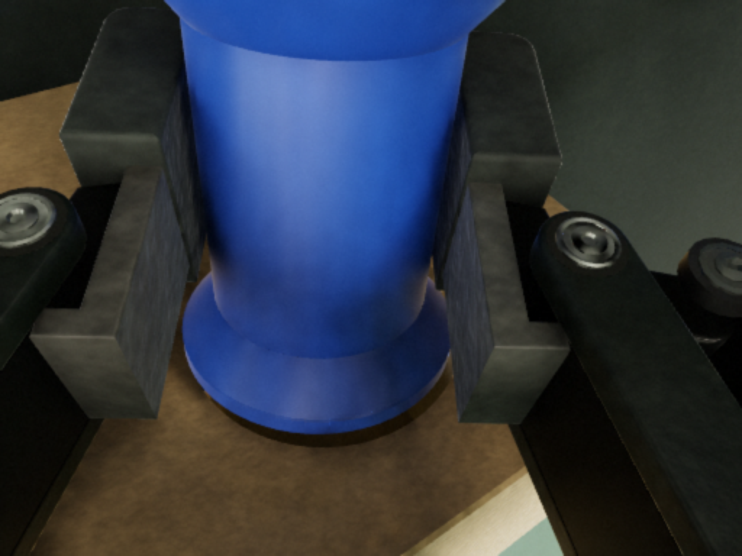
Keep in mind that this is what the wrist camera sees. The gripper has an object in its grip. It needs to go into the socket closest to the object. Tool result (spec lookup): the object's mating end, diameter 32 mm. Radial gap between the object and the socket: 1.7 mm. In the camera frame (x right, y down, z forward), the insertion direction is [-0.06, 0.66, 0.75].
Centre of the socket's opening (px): (326, 320)
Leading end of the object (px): (320, 326)
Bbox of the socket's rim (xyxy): [187, 226, 461, 446]
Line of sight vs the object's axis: 46°
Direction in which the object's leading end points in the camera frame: [-0.07, 0.77, 0.63]
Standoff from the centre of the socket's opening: 0.0032 m
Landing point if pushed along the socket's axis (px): (320, 342)
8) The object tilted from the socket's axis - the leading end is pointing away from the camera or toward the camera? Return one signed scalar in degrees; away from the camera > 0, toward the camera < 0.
-9
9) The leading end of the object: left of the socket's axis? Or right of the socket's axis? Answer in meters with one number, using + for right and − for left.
-0.0008
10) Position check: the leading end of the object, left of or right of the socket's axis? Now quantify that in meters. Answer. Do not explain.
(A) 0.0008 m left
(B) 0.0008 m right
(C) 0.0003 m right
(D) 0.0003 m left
A
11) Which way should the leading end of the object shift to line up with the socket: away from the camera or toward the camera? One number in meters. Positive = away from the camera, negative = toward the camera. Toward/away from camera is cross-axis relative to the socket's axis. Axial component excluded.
0.0034
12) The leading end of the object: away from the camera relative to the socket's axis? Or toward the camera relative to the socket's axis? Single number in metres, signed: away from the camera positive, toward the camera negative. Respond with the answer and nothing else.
-0.0034
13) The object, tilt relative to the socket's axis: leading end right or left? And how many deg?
Left, 1°
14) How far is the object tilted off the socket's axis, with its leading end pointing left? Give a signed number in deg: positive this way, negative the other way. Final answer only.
1
